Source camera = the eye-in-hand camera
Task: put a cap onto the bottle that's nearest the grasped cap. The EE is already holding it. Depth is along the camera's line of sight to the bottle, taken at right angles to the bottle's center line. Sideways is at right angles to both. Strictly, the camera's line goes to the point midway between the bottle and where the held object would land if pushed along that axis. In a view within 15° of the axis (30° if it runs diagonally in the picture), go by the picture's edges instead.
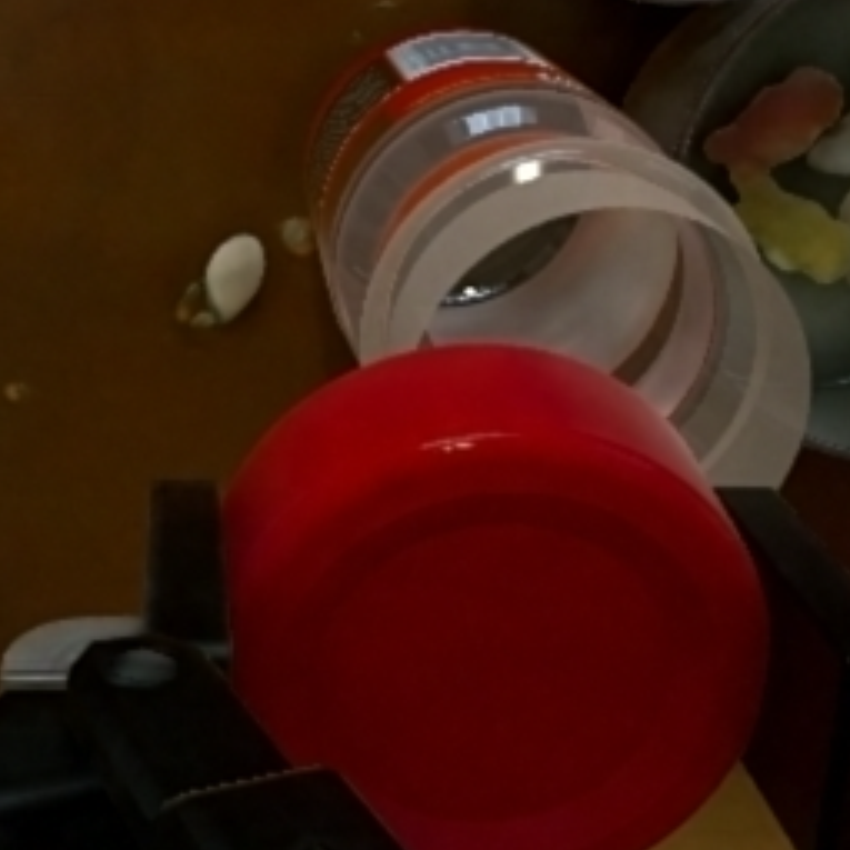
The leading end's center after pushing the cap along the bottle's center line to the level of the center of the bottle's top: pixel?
[418, 446]
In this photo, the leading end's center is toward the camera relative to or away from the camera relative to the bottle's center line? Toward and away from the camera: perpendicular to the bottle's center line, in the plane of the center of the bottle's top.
Away
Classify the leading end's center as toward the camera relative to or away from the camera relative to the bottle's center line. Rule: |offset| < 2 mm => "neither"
Away
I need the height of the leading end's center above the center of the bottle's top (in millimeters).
35.5 mm
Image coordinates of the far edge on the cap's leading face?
[560, 761]
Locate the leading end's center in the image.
[461, 575]
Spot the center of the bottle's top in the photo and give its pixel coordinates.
[571, 351]
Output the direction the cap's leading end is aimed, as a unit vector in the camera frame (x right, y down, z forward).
[-0.01, -0.37, 0.93]
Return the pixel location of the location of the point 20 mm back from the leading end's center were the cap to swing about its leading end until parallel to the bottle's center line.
[495, 674]
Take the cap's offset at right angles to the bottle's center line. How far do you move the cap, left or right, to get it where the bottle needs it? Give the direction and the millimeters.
22.0 mm right
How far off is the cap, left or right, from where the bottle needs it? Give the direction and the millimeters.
22.0 mm left
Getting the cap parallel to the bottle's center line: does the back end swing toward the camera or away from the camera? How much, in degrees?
Toward, 4 degrees
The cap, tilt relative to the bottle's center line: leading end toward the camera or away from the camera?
Toward
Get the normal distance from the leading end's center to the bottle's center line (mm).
22.2 mm
